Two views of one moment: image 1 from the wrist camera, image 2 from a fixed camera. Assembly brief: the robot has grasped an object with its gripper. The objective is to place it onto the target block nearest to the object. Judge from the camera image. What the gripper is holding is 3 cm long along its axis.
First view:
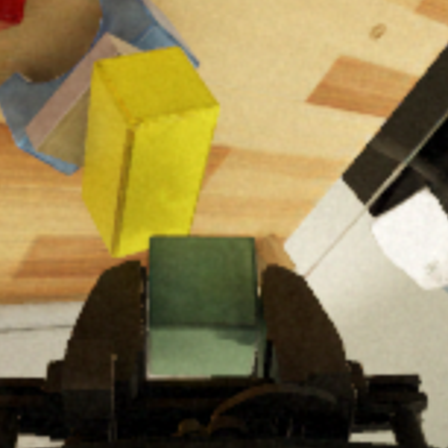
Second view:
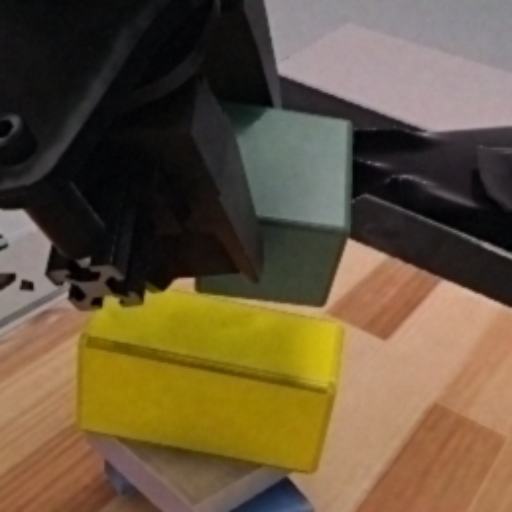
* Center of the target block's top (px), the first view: [164, 189]
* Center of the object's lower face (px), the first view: [200, 262]
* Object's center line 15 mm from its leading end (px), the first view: [201, 307]
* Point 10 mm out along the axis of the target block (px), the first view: [178, 213]
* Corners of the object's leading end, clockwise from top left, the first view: [148, 232], [255, 233], [246, 289], [149, 289]
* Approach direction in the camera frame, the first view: [-0.46, -0.73, 0.50]
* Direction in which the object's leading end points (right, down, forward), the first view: [-0.04, -0.80, 0.60]
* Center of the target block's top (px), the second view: [220, 328]
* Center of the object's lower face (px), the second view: [264, 247]
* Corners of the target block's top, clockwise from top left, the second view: [114, 274], [345, 321], [337, 388], [77, 336]
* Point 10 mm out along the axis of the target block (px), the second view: [225, 294]
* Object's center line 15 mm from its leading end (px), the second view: [272, 207]
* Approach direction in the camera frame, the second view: [-0.20, 0.80, 0.56]
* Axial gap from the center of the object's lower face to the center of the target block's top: 0.0236 m
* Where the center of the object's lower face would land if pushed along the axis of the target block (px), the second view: [251, 331]
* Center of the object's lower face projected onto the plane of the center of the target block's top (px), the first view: [165, 204]
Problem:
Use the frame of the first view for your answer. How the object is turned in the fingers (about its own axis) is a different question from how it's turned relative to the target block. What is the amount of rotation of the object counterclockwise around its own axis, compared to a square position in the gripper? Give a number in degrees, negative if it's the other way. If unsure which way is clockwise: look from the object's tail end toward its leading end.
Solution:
-0.6
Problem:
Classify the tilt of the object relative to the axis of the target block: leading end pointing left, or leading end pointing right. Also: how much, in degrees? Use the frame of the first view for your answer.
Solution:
23.7° right
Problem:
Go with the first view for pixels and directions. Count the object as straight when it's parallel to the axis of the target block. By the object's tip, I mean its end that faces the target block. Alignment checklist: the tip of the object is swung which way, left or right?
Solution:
right
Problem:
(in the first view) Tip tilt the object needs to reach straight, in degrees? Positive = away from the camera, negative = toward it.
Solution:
-9.3°
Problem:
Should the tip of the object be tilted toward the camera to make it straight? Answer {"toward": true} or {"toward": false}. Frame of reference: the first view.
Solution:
{"toward": true}
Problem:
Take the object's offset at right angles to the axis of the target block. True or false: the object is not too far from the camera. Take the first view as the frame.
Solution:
False
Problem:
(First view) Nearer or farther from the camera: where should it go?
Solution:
nearer
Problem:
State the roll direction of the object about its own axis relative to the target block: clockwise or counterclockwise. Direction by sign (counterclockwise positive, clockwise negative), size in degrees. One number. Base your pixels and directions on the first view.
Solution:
7.8
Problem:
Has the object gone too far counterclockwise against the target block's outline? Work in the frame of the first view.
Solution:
Yes
